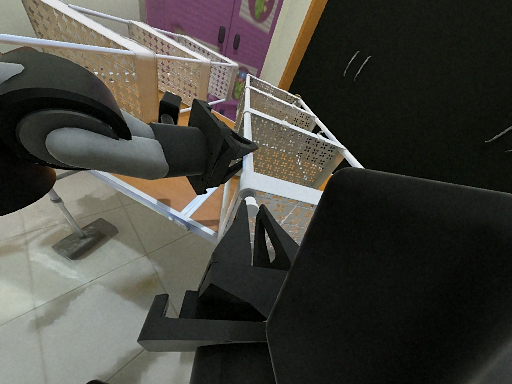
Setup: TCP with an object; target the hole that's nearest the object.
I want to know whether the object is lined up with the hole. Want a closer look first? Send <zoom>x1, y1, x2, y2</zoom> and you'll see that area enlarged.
<zoom>200, 150, 300, 250</zoom>
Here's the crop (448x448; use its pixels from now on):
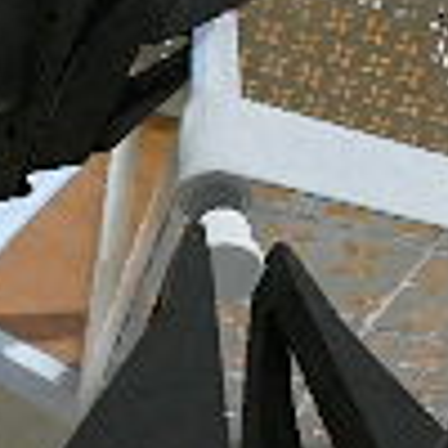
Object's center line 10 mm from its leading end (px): [223, 255]
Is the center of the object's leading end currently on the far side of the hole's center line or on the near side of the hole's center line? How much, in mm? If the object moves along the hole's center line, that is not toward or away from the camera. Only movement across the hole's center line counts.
1 mm to the far side
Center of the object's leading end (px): [222, 227]
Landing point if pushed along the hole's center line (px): [222, 203]
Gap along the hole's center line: 9 mm
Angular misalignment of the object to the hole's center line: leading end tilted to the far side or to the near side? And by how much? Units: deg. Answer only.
7° to the far side
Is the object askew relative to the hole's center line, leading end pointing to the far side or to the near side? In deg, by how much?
7° to the far side
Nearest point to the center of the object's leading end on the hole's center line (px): [215, 226]
